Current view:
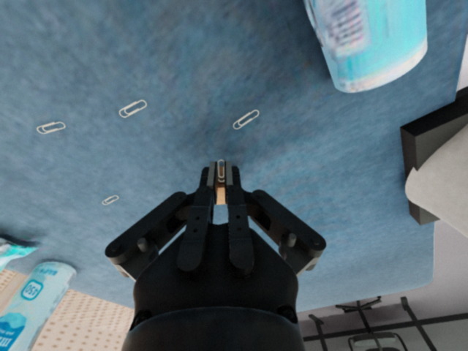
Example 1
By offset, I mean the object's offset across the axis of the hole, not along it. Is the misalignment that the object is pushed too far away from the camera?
Yes
